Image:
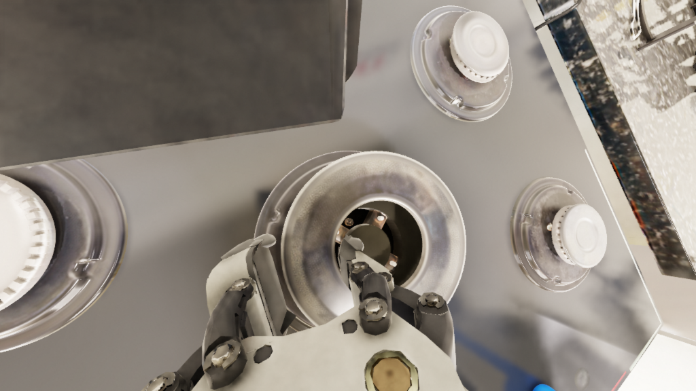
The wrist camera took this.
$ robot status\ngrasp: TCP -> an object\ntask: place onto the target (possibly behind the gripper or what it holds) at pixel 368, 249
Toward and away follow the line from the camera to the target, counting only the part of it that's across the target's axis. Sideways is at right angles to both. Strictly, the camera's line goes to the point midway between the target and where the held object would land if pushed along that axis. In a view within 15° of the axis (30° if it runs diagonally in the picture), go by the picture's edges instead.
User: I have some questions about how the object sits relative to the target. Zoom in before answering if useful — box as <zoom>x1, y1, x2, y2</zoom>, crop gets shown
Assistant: <zoom>220, 110, 490, 380</zoom>
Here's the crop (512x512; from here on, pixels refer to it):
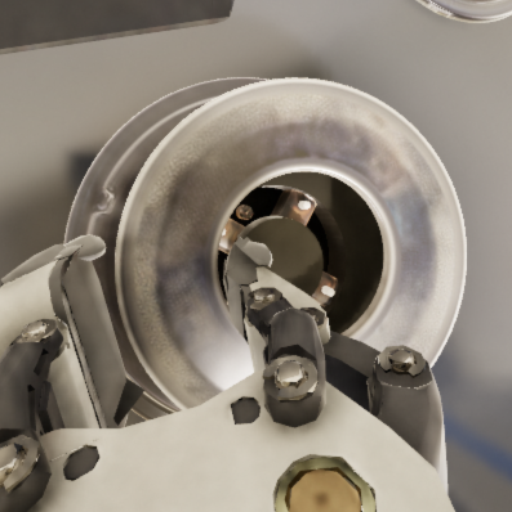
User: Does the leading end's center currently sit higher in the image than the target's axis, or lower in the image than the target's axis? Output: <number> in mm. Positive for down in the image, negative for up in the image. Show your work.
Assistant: Leading end at (303, 257), target at (280, 264)
Gap along the axis ≈ 22.8 mm
Pushed straight on, it lands at (282, 250)
Its miss has a component of 13.4 px up in the image
Scale that way ≈ 2.35 px/mm
Offset = 13.4 / 2.35 = 5.7 mm
Answer: -5.7
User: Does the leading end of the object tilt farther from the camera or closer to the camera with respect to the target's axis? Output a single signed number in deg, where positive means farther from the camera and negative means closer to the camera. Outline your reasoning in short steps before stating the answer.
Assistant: Leading end at (303, 257)
10 mm back along its center line: (312, 263)
If it were straight, that would be at (314, 261)
The difference has a component of 1.3 px closer to the camera
At about 2.62 px/mm, that's 1.3 / 2.62 = 0.5 mm
Its rear end leans asin(0.5 / 10) = 3° that way, so its leading end points farther from the camera
Answer: +3
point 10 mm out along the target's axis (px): (289, 268)
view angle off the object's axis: 22 degrees
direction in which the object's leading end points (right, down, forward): [-0.18, 0.03, 0.98]
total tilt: 6 degrees
